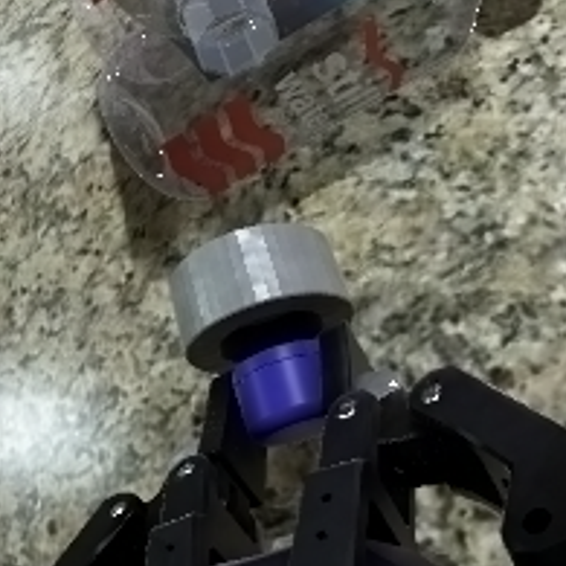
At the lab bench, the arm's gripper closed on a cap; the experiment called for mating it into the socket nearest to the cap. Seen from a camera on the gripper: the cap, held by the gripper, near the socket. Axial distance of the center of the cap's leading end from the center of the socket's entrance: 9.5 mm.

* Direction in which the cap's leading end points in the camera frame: [-0.29, -0.79, 0.53]
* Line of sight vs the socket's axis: 68.0°
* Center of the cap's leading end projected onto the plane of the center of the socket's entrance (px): x=272, y=333

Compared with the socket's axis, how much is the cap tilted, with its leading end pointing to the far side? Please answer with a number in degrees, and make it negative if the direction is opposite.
-0.2
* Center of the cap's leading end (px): x=282, y=363
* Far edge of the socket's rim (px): x=277, y=356

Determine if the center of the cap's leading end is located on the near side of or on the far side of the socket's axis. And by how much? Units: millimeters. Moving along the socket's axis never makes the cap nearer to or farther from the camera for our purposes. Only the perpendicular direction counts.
Hard to tell from this view: probably between 11 mm to the near side and 1 mm to the near side. A closer look or another angle would help.
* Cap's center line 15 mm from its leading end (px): x=297, y=412
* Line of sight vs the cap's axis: 70.5°
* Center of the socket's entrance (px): x=271, y=338
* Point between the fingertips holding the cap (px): x=294, y=378
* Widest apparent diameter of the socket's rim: 111 px
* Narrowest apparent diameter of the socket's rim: 42 px
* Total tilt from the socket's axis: 0.2°
